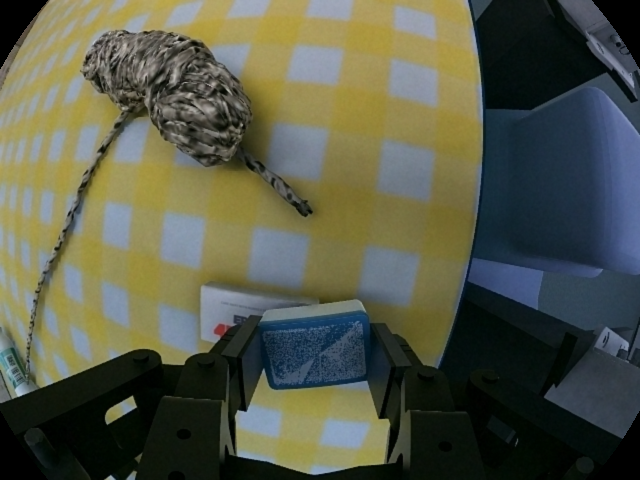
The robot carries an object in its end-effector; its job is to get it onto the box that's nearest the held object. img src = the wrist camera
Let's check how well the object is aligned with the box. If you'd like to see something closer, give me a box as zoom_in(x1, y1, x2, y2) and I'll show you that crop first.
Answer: zoom_in(90, 90, 480, 480)
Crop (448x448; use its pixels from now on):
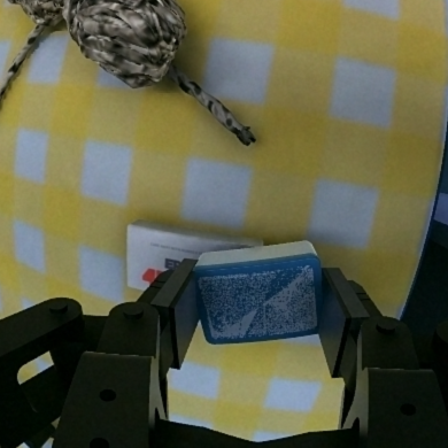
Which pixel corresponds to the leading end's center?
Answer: (260, 281)
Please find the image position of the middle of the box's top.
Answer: (188, 270)
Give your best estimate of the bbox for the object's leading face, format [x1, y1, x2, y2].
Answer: [200, 238, 316, 317]
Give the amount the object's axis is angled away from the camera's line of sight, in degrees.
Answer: 26°
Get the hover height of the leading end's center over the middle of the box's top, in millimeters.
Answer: 6.1 mm
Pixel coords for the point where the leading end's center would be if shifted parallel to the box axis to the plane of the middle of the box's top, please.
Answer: (260, 275)
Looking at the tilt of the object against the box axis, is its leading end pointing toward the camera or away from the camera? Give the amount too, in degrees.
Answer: 0°
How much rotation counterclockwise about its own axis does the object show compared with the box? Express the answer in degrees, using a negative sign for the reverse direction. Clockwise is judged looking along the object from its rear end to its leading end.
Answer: 15
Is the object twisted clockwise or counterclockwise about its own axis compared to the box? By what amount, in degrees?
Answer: Counterclockwise, 15°
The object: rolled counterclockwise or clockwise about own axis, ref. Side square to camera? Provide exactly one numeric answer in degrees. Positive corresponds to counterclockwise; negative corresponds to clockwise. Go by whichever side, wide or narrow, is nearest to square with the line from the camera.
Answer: 9
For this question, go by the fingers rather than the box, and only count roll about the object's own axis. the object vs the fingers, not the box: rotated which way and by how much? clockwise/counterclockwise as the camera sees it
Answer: counterclockwise, 11°
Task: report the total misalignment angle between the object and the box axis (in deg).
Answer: 1°
